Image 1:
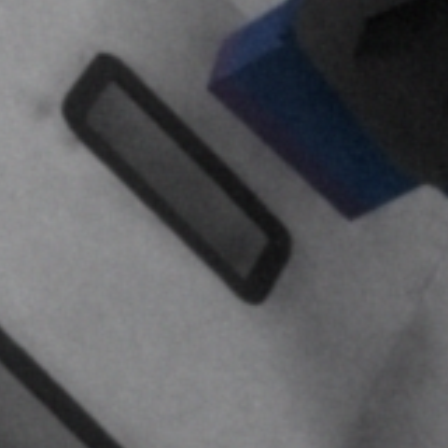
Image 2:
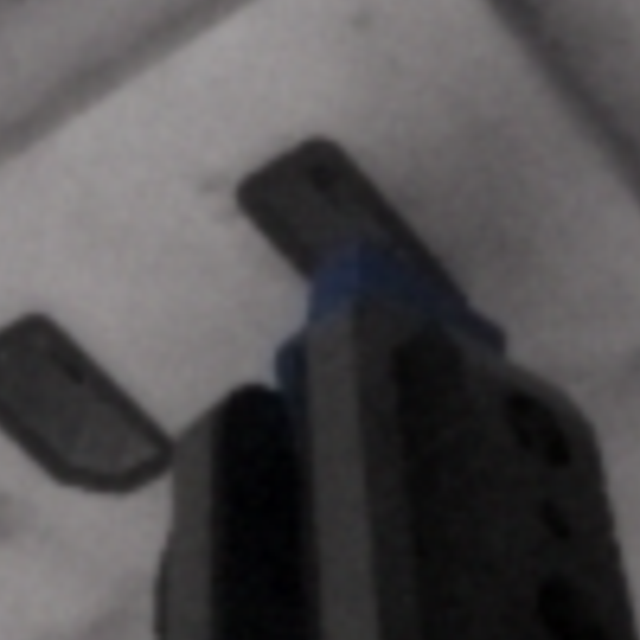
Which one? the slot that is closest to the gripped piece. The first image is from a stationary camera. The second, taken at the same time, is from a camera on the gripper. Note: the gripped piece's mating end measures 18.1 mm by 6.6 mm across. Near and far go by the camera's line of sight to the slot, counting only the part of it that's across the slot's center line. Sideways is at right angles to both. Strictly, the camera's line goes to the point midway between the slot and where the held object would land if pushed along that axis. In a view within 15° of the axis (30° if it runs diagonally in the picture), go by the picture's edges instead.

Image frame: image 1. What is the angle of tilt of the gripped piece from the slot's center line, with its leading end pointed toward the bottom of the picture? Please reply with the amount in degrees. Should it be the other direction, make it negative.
-7
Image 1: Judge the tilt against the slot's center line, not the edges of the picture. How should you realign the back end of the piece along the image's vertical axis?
Tilt it up
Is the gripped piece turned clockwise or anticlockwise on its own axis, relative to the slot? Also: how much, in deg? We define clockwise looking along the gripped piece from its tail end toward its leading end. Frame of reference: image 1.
anticlockwise, 12°
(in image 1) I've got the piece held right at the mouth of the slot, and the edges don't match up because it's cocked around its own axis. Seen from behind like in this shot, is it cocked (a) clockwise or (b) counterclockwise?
b
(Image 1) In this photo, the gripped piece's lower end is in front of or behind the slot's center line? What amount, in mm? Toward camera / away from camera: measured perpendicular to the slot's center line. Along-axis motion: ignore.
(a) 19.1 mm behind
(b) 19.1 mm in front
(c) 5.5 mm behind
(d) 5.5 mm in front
c
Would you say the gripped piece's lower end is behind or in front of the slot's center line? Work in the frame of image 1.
behind
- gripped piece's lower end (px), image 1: x=286, y=131
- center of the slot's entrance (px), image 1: x=180, y=177
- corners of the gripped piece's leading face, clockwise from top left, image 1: x=222, y=38, x=364, y=171, x=349, y=223, x=204, y=89
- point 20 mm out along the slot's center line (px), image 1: x=337, y=55
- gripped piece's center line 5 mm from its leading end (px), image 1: x=328, y=107
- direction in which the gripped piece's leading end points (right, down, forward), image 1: [-0.68, 0.40, 0.61]
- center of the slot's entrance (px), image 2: x=353, y=250
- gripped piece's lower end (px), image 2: x=411, y=301
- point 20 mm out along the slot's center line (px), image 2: x=332, y=383
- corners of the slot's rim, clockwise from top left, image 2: x=257, y=196, x=321, y=157, x=446, y=303, x=382, y=337
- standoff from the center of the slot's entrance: 7.8 mm
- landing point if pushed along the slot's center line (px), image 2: x=416, y=252
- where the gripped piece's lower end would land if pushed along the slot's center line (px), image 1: x=227, y=176
